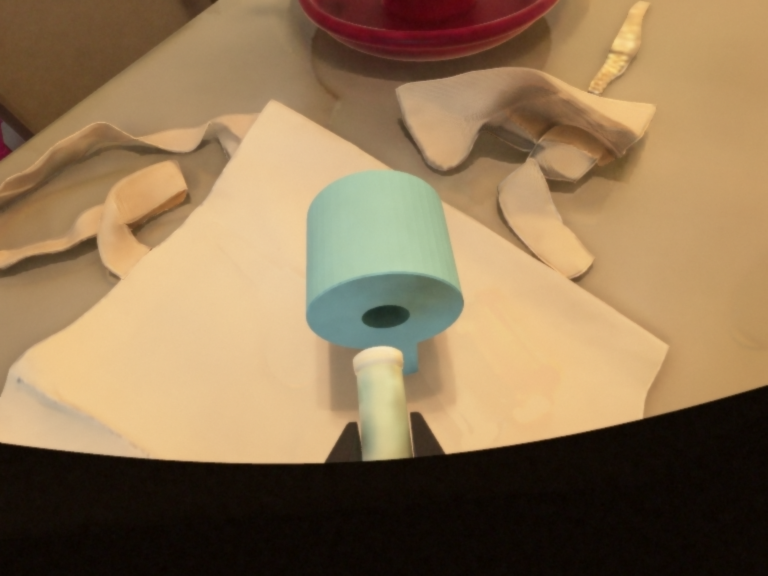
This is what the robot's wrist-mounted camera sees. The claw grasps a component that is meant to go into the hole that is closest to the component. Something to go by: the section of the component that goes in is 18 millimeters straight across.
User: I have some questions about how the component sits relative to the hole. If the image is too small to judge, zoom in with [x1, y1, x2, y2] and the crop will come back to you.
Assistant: [270, 260, 510, 500]
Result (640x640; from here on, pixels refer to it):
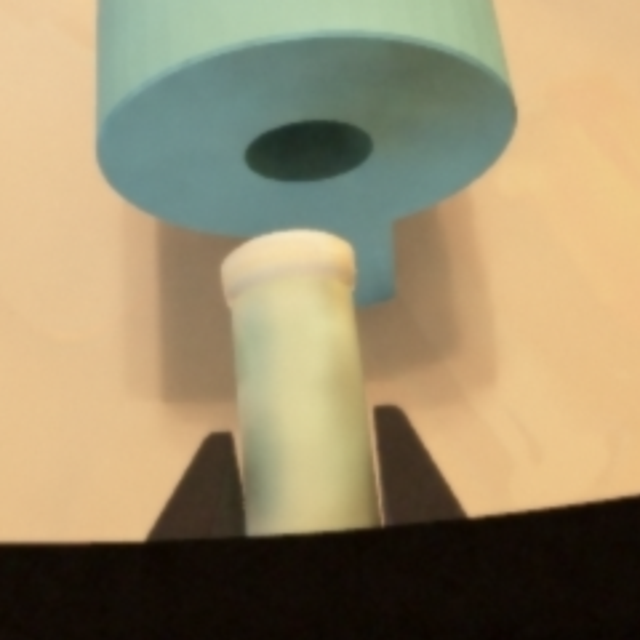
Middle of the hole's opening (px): [308, 152]
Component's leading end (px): [286, 255]
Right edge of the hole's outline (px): [373, 146]
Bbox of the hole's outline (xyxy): [244, 120, 372, 182]
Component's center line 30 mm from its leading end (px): [309, 482]
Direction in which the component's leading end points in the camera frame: [-0.10, -0.84, 0.54]
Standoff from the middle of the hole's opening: 16.6 mm
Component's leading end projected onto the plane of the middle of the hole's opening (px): [277, 148]
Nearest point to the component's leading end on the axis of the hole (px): [320, 258]
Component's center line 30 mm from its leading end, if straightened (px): [307, 482]

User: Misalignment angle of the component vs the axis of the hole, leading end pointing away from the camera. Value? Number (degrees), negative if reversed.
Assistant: +1

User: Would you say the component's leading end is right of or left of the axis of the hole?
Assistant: Left

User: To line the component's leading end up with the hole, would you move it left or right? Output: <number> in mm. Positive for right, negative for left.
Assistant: +4.5

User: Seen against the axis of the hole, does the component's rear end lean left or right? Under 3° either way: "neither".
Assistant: neither

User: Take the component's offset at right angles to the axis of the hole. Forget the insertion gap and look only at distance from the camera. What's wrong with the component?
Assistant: Too close to the camera.

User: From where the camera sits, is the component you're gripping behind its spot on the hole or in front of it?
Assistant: In front
